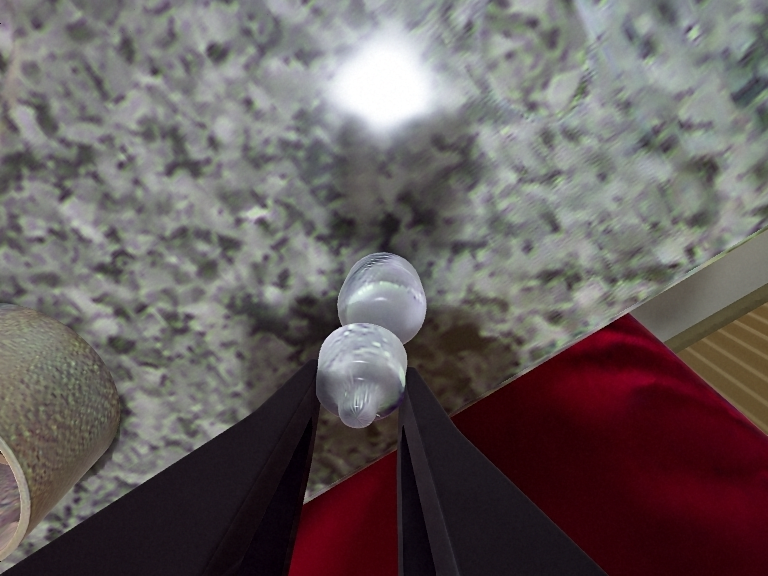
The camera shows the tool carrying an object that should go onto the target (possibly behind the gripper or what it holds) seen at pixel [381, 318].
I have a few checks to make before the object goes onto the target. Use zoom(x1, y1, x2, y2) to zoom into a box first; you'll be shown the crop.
zoom(260, 250, 440, 430)
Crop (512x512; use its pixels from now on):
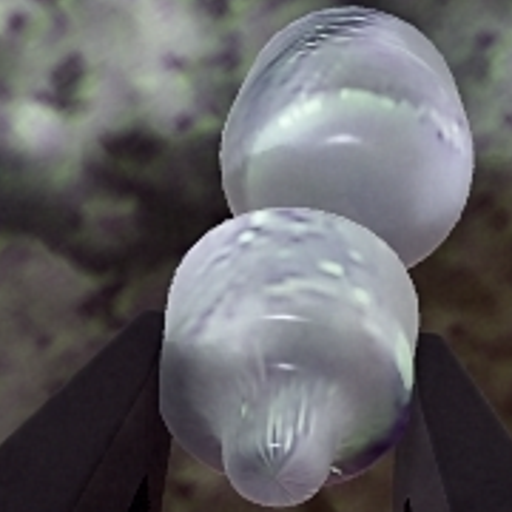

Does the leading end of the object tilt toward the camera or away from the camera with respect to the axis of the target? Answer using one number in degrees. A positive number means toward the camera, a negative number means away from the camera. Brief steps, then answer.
Leading end at x=295, y=302
20 mm back along its center line: x=276, y=468
If it were straight, that would be at x=278, y=422
The difference has a component of 49.9 px away from the camera
At about 11.0 px/mm, that's 49.9 / 11.0 = 4.5 mm
Its rear end leans asin(4.5 / 20) = 13° that way, so its leading end points toward the camera
Answer: 13

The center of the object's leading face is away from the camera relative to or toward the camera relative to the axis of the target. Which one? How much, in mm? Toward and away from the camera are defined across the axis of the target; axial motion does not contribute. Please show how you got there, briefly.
Leading end at x=295, y=302, target at x=344, y=194
Gap along the axis ≈ 23.2 mm
Pushed straight on, it lands at x=308, y=203
Its miss has a component of 13.2 px away from the camera
Scale that way ≈ 8.41 px/mm
Offset = 13.2 / 8.41 = 1.6 mm
Answer: 1.6 mm away

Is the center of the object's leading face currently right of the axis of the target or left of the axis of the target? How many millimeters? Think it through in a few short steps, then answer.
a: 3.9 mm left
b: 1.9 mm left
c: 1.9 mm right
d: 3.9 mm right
Leading end at x=295, y=302, target at x=344, y=194
Gap along the axis ≈ 23.2 mm
Pushed straight on, it lands at x=308, y=203
Its miss has a component of 35.3 px left
Scale that way ≈ 9.11 px/mm
Offset = 35.3 / 9.11 = 3.9 mm
Answer: a
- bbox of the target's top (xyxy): [267, 121, 422, 264]
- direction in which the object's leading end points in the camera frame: [0.04, -0.53, 0.85]
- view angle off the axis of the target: 23 degrees
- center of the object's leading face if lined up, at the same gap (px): x=338, y=290
